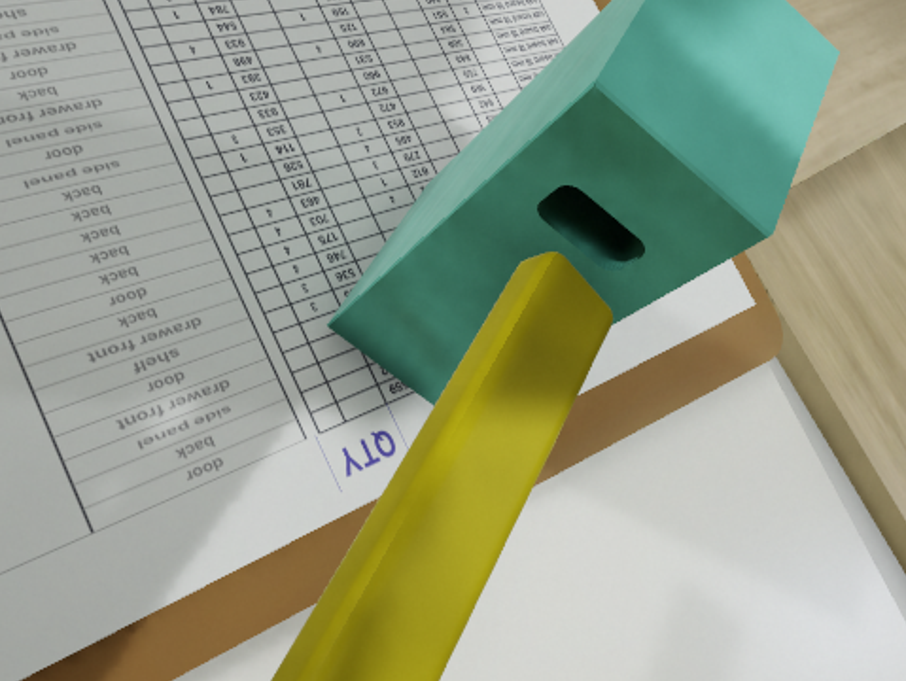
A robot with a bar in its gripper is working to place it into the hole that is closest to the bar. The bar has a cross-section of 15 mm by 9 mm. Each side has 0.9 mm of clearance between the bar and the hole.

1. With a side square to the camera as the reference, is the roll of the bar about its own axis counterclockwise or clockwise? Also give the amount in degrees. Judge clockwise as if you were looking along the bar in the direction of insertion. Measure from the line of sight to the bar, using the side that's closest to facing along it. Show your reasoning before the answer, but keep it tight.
Across its leading end, its midline runs from x=539, y=249 to x=601, y=318
Square to the camera, that would run from x=526, y=260 to x=615, y=308
So it's rolled about 31° clockwise
So: Clockwise, 31°

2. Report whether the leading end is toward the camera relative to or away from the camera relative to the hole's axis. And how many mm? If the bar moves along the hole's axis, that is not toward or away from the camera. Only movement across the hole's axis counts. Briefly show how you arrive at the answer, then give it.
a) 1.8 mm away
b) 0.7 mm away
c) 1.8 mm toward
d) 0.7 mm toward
Leading end at x=570, y=284, hole at x=590, y=229
Gap along the axis ≈ 12.3 mm
Pushed straight in, it lands at x=601, y=226
Its miss has a component of 7.7 px toward the camera
Scale that way ≈ 4.29 px/mm
Offset = 7.7 / 4.29 = 1.8 mm
So: c

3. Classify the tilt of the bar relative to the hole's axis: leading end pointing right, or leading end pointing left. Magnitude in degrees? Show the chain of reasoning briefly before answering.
Leading end at x=570, y=284
50 mm back along its center line: x=401, y=599
If it were straight, that would be at x=403, y=602
The difference has a component of 3.0 px left
At about 8.99 px/mm, that's 3.0 / 8.99 = 0.3 mm
Its rear end leans asin(0.3 / 50) = 0° that way
So: 0°

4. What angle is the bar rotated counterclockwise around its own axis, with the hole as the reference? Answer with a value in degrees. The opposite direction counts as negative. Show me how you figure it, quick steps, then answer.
Across its leading end, its midline runs from x=539, y=249 to x=601, y=318
Matched to the hole, that would run from x=532, y=252 to x=608, y=315
So it's rolled about 13° clockwise
So: -13

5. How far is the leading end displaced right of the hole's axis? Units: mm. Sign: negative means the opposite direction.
1.2

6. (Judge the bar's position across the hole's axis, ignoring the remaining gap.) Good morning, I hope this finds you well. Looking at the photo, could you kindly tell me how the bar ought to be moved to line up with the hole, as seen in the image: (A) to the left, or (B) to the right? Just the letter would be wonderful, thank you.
A

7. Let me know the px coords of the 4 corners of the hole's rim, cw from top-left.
x=530, y=209, x=568, y=179, x=652, y=250, x=611, y=276

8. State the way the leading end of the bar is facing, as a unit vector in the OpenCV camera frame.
[0.39, -0.68, 0.62]
